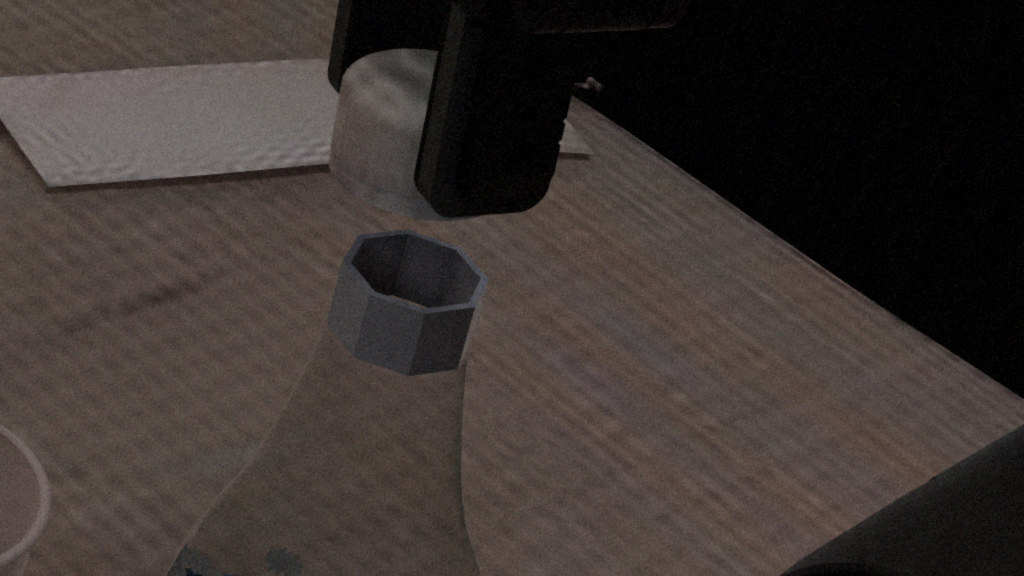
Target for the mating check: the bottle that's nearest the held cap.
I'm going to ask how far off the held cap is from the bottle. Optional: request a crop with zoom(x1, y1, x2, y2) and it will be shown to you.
zoom(250, 70, 540, 360)
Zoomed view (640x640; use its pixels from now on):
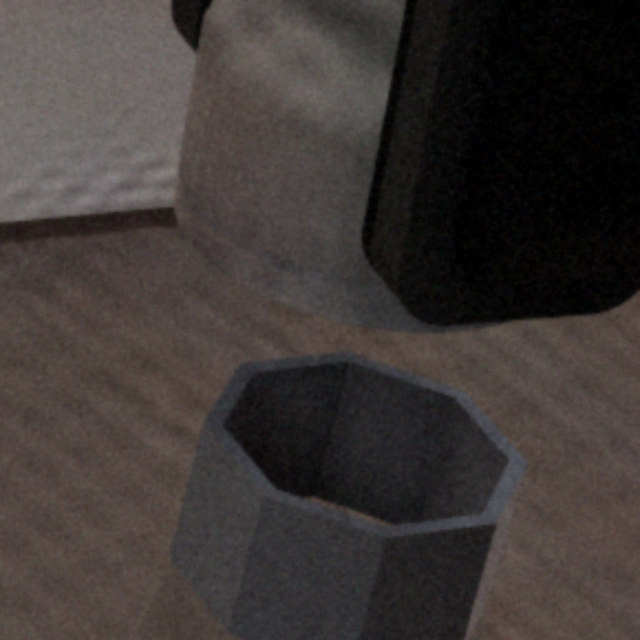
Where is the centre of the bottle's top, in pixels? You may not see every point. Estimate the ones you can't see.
(366, 442)
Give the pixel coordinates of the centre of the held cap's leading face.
(372, 231)
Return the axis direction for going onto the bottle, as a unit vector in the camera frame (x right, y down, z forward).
[-0.24, 0.82, 0.53]
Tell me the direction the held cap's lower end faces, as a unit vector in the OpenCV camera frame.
[-0.18, 0.85, 0.50]
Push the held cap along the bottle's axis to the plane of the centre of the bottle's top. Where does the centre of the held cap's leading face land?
(325, 408)
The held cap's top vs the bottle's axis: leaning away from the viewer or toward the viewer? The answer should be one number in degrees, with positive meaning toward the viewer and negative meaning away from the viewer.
-2
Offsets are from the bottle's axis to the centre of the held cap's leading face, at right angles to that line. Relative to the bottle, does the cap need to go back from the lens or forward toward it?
Forward toward the lens, 3.4 mm.
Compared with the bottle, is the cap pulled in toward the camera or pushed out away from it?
Pushed out
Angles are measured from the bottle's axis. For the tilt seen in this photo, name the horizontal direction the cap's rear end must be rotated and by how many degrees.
Right, 3°
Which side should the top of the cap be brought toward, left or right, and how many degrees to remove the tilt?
Right, 3°
